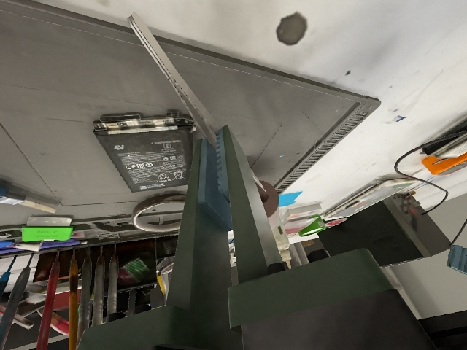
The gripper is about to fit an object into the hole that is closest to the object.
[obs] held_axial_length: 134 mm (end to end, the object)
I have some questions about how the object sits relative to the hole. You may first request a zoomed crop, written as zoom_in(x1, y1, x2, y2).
zoom_in(200, 150, 300, 250)
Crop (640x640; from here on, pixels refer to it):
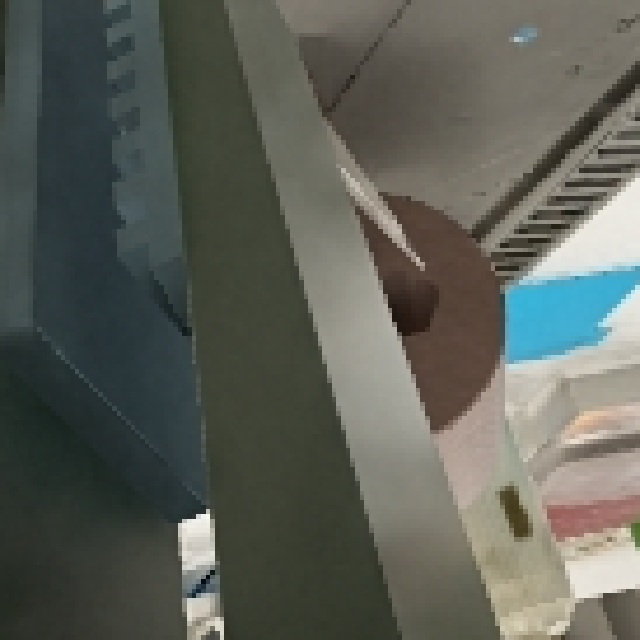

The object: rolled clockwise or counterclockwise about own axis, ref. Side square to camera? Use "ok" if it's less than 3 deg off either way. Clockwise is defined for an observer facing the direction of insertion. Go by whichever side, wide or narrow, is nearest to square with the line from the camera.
clockwise

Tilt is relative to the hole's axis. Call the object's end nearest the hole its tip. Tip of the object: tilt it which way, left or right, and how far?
10° to the left

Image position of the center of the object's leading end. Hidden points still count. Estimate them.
(355, 284)

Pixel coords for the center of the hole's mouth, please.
(363, 315)

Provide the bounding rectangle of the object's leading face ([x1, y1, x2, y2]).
[288, 263, 423, 306]

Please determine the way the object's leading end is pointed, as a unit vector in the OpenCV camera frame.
[0.38, 0.50, 0.78]

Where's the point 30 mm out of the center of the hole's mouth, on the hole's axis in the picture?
(340, 227)

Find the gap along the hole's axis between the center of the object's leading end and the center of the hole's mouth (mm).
10

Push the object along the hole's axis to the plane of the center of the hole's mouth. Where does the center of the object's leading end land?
(362, 312)

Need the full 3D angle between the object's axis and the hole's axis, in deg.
12
